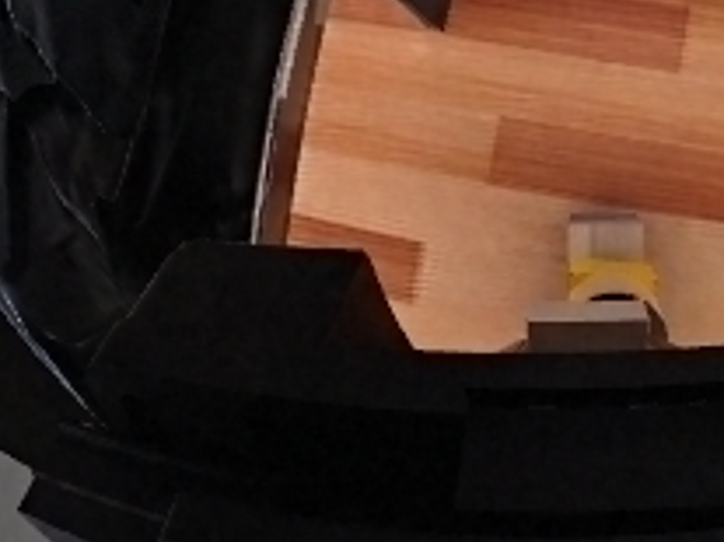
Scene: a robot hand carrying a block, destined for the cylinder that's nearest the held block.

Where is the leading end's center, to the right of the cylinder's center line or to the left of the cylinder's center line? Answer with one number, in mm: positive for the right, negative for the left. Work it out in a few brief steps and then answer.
Leading end at (587, 351), cylinder at (614, 344)
Gap along the axis ≈ 3.9 mm
Pushed straight on, it lands at (587, 346)
Its miss has a component of 26.9 px to the left
Scale that way ≈ 3.69 px/mm
Offset = 26.9 / 3.69 = 7.3 mm
So: -7.3
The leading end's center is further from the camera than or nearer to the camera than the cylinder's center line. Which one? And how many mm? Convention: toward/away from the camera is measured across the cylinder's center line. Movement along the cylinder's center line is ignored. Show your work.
Leading end at (587, 351), cylinder at (614, 344)
Gap along the axis ≈ 3.9 mm
Pushed straight on, it lands at (587, 346)
Its miss has a component of 0.6 px further from the camera
Scale that way ≈ 3.43 px/mm
Offset = 0.6 / 3.43 = 0.2 mm
So: Further, 0.2 mm
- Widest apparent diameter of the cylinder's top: 112 px
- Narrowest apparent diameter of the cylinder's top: 104 px
